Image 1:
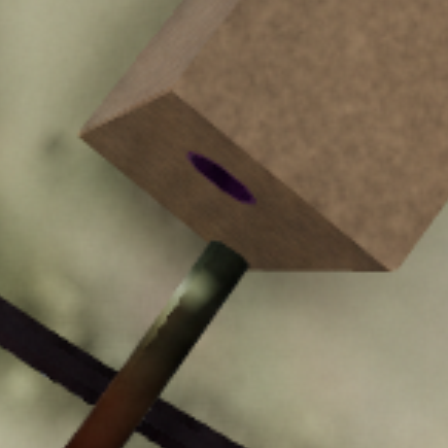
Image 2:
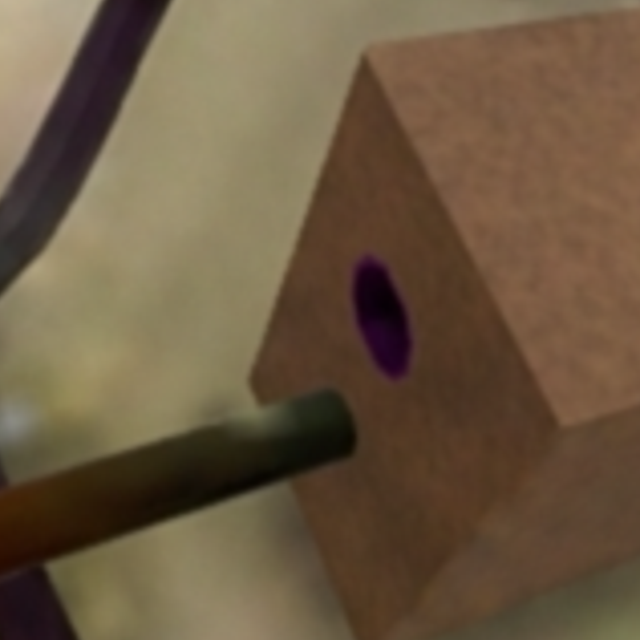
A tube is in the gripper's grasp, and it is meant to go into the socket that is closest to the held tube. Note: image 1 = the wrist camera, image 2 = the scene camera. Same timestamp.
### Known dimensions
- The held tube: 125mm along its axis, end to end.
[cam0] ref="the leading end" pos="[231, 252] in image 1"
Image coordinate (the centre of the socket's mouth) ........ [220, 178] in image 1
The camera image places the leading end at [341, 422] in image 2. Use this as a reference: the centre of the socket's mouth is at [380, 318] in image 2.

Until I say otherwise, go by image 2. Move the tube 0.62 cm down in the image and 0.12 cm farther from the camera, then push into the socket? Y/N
No. That move goes the wrong way. Shift the tube 0.62 cm up in the image and 0.12 cm farther from the camera. Then guide it straight in.
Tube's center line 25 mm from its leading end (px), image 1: [93, 435]
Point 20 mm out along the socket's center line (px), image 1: [110, 323]
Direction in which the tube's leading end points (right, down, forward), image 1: [0.62, -0.77, 0.16]
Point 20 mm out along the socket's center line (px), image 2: [100, 389]
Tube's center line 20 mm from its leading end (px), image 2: [41, 509]
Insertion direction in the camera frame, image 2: [0.86, -0.21, 0.46]
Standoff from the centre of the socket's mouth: 0.54 cm
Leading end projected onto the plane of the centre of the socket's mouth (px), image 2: [411, 401]
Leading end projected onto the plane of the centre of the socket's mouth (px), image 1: [260, 214]
